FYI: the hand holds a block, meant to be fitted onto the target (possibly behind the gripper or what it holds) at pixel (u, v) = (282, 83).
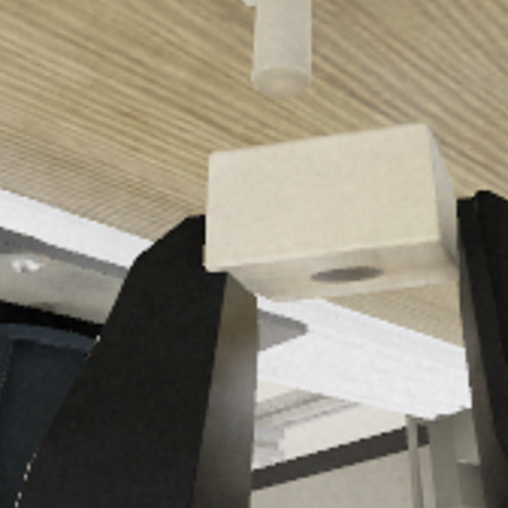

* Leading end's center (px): [341, 168]
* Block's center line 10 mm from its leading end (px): [344, 238]
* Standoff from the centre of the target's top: 13.4 mm
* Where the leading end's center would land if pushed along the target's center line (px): [338, 94]
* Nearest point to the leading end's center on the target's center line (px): [280, 159]
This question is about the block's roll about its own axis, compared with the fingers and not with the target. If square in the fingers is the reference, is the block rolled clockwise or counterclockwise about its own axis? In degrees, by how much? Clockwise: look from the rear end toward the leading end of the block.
9° counterclockwise
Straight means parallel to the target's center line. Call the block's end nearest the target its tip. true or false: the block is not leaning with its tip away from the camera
true
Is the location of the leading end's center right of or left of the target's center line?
Right
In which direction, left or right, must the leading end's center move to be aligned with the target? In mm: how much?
8.8 mm left
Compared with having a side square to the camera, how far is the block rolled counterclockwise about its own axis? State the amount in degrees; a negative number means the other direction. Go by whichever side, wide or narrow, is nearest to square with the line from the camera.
13
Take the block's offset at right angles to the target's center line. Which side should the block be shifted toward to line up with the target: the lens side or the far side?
the lens side
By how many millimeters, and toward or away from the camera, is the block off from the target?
3.3 mm away from the camera.
